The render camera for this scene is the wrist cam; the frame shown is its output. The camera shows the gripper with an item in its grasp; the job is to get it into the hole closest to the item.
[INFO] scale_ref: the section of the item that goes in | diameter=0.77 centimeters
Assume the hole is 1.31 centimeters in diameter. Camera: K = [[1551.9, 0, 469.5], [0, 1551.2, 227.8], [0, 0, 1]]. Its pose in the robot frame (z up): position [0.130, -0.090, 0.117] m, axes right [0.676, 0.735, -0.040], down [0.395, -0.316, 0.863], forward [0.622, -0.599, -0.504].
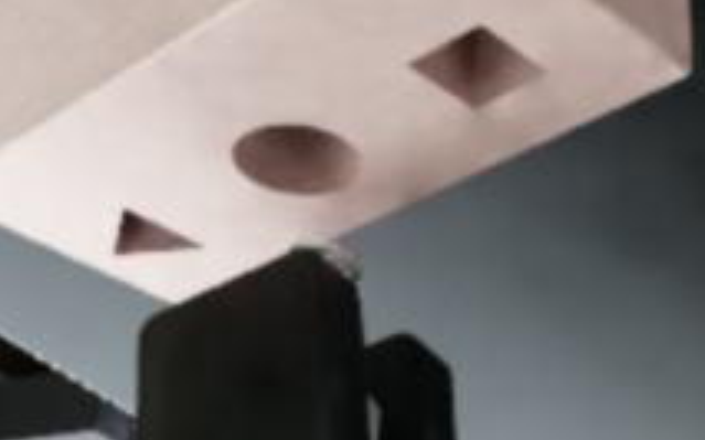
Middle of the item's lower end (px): [326, 256]
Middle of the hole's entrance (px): [297, 161]
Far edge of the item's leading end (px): [324, 276]
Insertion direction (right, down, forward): [0.04, -0.86, 0.50]
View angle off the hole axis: 58°
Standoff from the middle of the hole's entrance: 7 mm
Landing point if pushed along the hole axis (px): [332, 197]
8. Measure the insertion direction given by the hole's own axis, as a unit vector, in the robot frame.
[0.00, 0.00, -1.00]
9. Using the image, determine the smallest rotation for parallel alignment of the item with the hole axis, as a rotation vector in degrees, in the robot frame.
[3, 2, 0]
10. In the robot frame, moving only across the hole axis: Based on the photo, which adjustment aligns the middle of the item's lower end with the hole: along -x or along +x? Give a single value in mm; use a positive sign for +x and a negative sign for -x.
-7
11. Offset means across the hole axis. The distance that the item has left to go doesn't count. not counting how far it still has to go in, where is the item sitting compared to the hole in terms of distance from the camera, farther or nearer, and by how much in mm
farther, 6 mm
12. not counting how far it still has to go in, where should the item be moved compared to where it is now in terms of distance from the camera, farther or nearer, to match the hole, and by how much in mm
nearer, 6 mm
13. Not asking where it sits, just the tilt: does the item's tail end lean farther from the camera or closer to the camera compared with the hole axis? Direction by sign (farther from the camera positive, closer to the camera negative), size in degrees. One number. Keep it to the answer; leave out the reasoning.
-3
